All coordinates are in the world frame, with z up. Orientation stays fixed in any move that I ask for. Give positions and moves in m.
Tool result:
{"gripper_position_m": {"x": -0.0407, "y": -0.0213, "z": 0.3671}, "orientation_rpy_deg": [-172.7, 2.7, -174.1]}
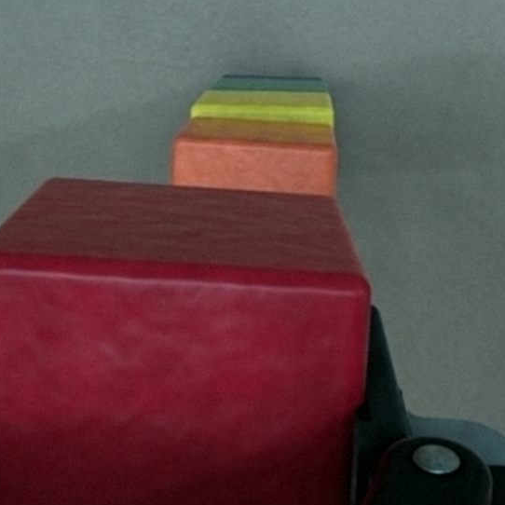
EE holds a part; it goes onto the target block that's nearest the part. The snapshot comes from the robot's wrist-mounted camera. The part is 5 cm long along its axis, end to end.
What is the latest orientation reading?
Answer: [-172.7, 2.7, -174.1]

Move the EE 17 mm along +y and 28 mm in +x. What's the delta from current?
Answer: {"x": 0.0280, "y": 0.0170, "z": 0.0000}
